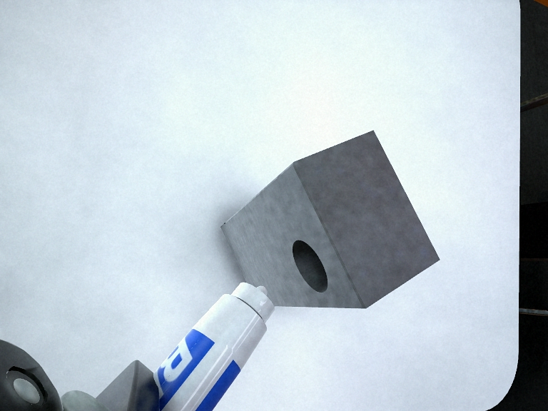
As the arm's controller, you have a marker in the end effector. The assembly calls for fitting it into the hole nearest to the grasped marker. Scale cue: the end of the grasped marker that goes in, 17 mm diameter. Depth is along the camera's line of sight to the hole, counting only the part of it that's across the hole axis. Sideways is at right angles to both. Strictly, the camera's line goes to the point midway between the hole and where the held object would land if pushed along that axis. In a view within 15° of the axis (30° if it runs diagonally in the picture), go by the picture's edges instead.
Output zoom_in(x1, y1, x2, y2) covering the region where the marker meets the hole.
zoom_in(110, 71, 450, 411)
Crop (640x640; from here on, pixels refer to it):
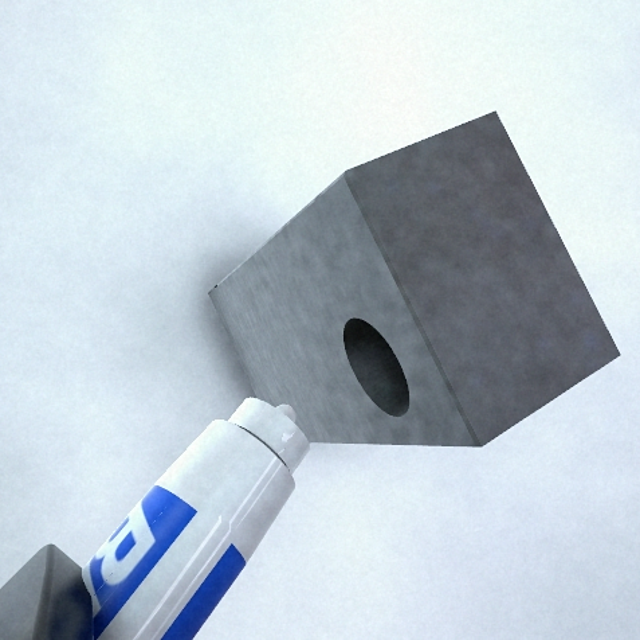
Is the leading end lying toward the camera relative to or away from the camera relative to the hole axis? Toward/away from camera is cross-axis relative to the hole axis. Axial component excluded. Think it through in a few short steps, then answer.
Leading end at (291, 407), hole at (374, 367)
Gap along the axis ≈ 17.8 mm
Pushed straight in, it lands at (381, 358)
Its miss has a component of 10.3 px toward the camera
Scale that way ≈ 2.51 px/mm
Offset = 10.3 / 2.51 = 4.1 mm
=> Toward
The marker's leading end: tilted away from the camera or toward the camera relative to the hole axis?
Away
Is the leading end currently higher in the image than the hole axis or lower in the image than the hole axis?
Higher
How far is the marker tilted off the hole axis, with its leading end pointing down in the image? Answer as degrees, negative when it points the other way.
-22
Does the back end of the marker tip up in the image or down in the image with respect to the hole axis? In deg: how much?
Down, 22 degrees
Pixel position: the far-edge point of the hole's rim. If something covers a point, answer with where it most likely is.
(356, 377)
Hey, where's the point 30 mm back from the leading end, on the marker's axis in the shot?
(160, 575)
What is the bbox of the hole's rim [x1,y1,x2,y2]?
[343, 318, 409, 416]
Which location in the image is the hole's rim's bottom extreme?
(401, 416)
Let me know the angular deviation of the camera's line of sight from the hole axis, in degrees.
65 degrees
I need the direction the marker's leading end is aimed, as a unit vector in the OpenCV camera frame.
[0.58, -0.64, 0.50]
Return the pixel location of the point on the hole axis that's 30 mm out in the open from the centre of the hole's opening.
(220, 452)
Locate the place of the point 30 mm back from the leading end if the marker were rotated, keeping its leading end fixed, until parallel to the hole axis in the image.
(109, 507)
